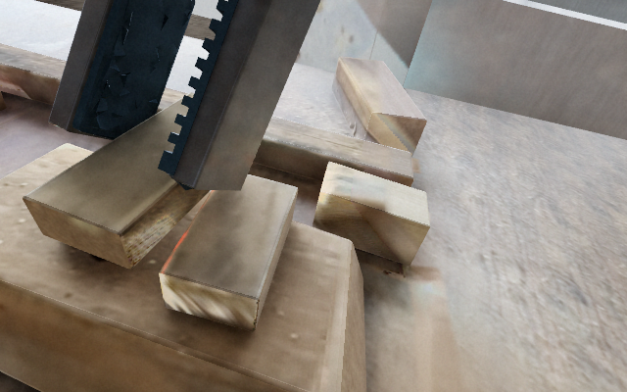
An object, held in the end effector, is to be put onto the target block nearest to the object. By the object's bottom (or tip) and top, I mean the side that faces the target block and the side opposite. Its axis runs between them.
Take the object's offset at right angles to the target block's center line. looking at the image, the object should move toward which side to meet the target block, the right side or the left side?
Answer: the right side

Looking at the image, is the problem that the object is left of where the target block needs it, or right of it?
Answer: It's left of it.

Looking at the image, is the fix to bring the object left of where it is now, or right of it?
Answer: The fix is to bring it right.

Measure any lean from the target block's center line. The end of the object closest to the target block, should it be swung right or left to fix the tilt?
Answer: It should be swung left.

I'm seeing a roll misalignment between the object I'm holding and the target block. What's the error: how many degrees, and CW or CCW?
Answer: 13.6° CW

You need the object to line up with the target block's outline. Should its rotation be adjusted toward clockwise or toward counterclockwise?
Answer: It should be adjusted toward counterclockwise.

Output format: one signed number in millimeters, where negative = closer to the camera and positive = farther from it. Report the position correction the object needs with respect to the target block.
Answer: -9.8

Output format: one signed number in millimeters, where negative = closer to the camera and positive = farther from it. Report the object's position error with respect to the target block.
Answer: 9.8

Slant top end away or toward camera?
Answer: away
